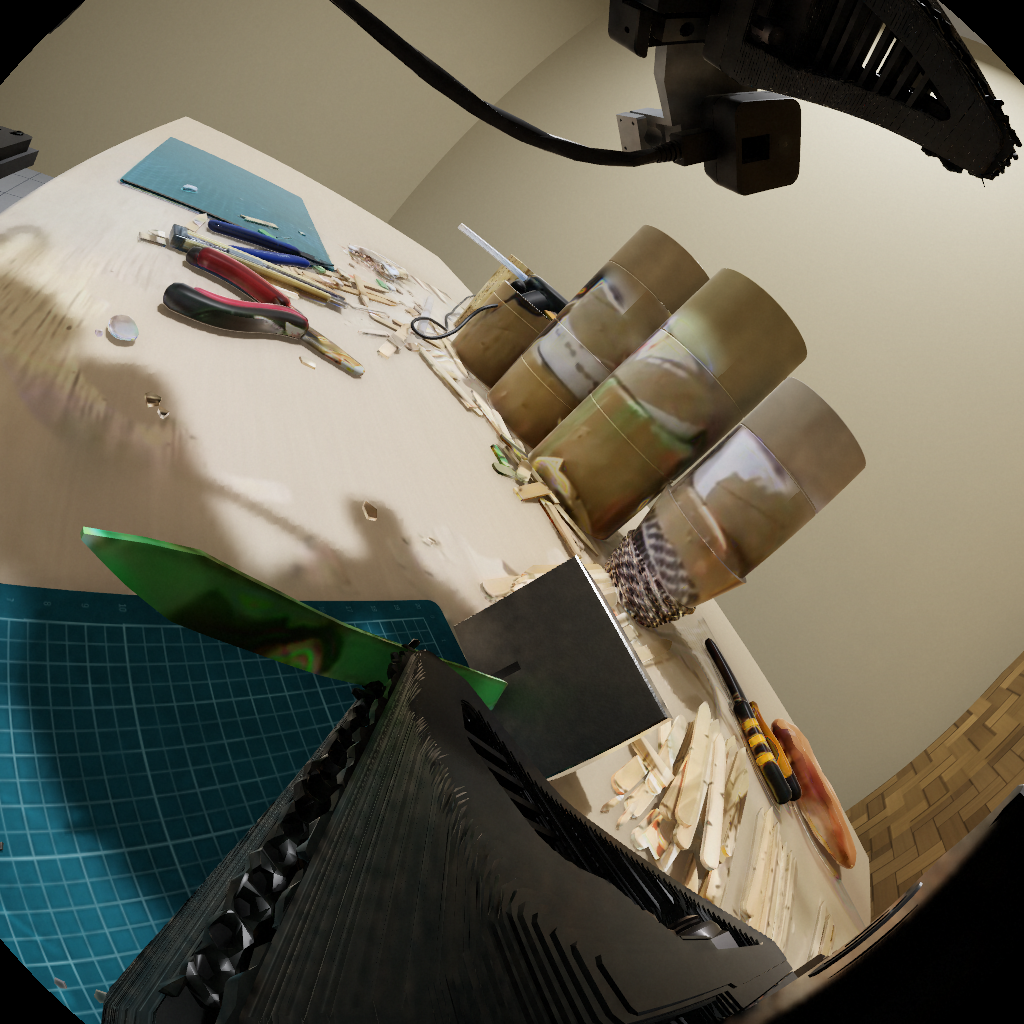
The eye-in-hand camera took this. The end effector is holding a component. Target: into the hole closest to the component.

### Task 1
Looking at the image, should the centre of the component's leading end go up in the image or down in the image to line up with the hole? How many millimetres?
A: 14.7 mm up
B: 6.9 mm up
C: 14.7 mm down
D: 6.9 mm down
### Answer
B
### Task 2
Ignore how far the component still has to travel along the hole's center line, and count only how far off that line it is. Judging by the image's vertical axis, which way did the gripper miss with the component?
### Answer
Down
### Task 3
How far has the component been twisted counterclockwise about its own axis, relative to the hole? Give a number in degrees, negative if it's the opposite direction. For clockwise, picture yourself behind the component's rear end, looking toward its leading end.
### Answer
33
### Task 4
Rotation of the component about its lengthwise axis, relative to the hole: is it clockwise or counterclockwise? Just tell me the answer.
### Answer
Counterclockwise
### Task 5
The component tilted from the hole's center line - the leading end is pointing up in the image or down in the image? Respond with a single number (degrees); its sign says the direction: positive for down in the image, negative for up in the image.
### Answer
1
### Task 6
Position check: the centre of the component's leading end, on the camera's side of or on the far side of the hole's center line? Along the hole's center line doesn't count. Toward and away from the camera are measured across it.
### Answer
Camera's side
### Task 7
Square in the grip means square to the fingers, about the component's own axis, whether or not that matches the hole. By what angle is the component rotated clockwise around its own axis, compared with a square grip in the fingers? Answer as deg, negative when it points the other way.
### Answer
-24
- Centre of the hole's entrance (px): (504,672)
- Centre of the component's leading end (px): (498,695)
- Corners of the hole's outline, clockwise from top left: (487,676), (517,660), (521,669), (490,684)
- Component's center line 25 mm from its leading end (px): (458,685)
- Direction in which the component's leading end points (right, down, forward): [0.35, 0.45, 0.82]
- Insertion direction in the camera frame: [0.37, 0.43, 0.82]
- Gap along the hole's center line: 1.6 mm
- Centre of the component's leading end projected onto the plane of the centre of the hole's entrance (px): (500,695)
